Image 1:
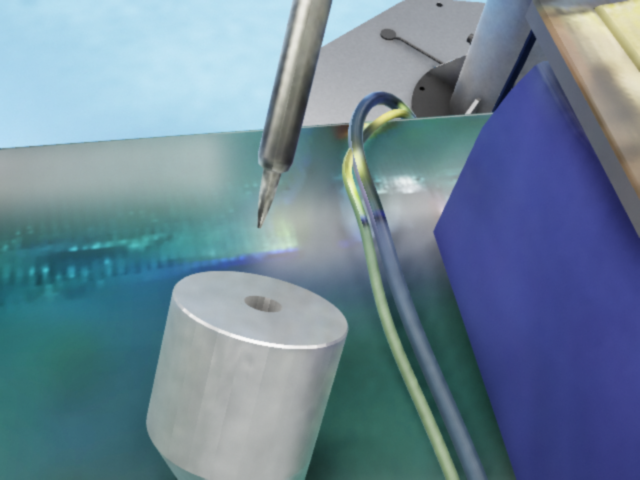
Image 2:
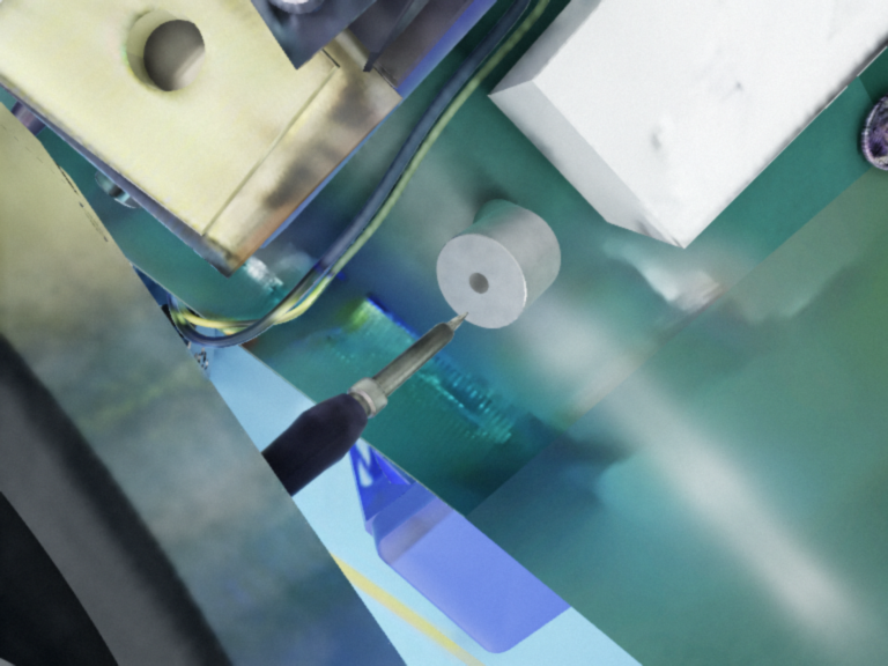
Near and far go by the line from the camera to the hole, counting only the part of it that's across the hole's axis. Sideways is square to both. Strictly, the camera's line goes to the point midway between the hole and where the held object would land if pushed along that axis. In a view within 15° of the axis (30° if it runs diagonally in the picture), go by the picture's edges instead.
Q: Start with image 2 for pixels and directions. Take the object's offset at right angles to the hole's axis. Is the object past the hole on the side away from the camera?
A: No
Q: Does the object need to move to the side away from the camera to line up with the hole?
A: Yes
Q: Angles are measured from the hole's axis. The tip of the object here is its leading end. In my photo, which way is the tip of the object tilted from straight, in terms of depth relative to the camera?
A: Toward the camera
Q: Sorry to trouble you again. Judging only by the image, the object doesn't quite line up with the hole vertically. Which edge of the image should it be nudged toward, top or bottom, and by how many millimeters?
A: Top, 6.5 mm
